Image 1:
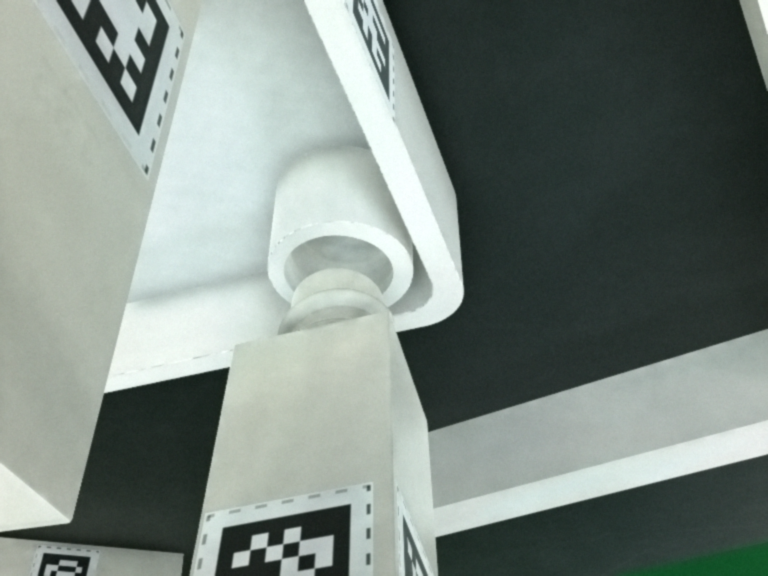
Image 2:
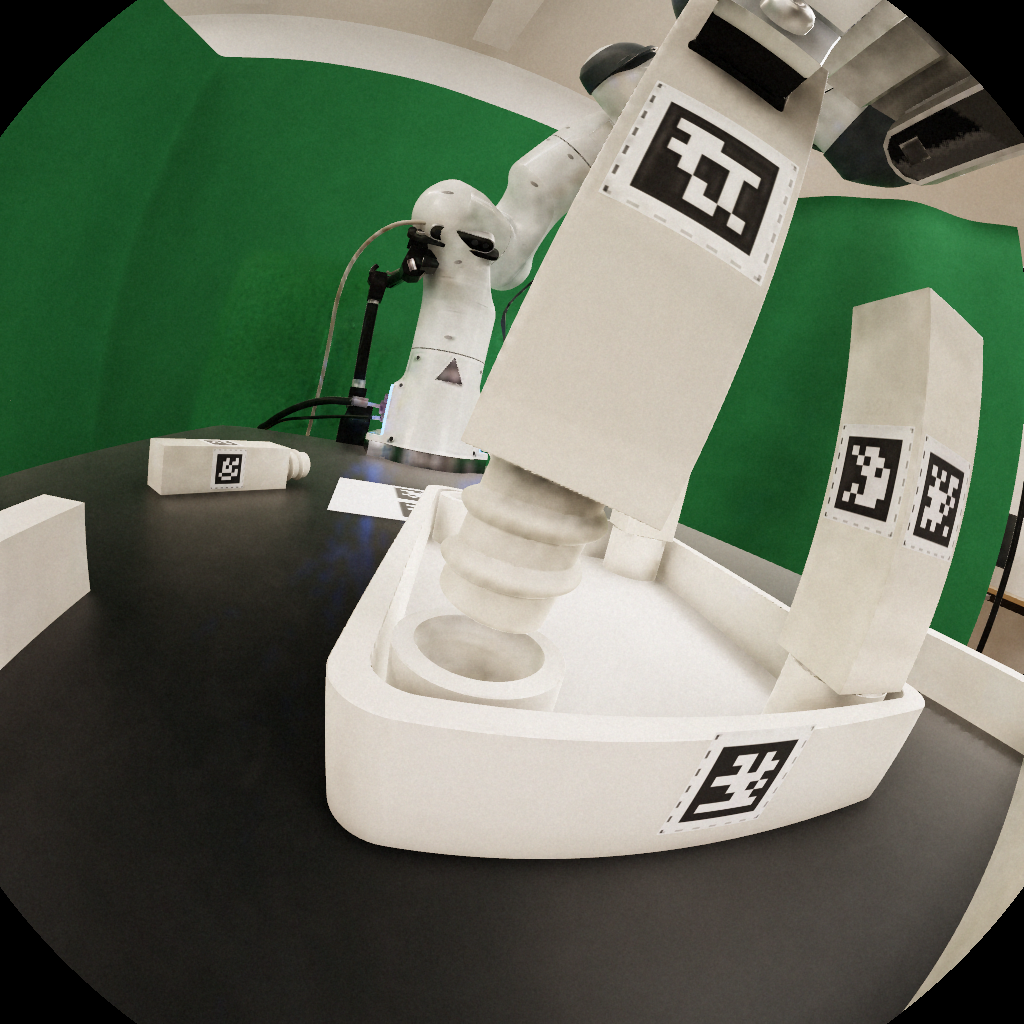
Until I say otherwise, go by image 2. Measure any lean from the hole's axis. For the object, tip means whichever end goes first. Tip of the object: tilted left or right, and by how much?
Left by 12°
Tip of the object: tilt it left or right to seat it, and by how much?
Right by 12°
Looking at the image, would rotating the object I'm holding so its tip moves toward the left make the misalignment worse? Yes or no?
Yes
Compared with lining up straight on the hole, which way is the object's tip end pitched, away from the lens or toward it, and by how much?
Away from the lens, 3°
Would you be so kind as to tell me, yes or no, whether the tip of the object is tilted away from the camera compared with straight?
Yes
